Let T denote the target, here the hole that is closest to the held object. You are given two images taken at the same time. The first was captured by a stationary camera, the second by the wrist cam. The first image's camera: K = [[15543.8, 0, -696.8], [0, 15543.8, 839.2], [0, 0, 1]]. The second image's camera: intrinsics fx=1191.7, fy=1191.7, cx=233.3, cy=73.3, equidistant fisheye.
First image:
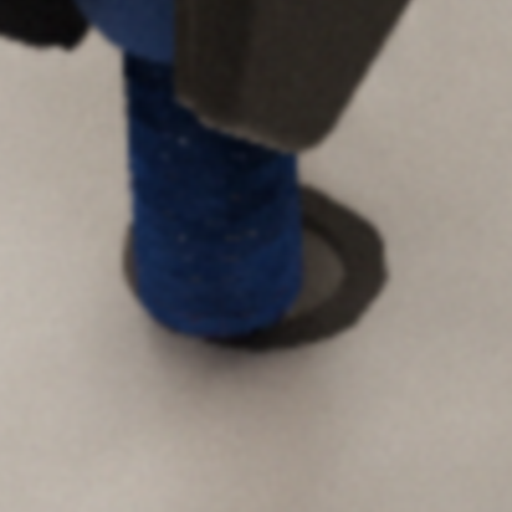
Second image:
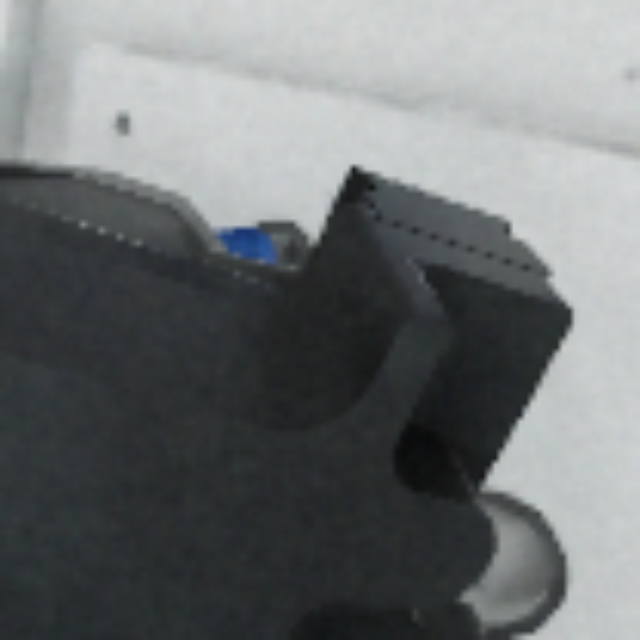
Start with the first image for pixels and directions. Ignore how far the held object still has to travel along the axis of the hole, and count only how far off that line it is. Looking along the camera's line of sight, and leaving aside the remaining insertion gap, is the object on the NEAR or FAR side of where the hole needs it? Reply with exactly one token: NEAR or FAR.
NEAR

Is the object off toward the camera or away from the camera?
toward the camera

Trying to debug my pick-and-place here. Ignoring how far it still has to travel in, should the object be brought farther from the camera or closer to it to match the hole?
Farther

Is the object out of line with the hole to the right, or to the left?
left

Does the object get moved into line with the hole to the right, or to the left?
right

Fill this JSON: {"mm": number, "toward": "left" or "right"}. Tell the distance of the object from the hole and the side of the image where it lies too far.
{"mm": 2, "toward": "left"}

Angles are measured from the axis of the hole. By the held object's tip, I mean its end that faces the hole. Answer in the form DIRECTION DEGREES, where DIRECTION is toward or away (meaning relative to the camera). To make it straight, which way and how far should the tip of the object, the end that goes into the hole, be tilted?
toward 4

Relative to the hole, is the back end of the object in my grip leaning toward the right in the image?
No
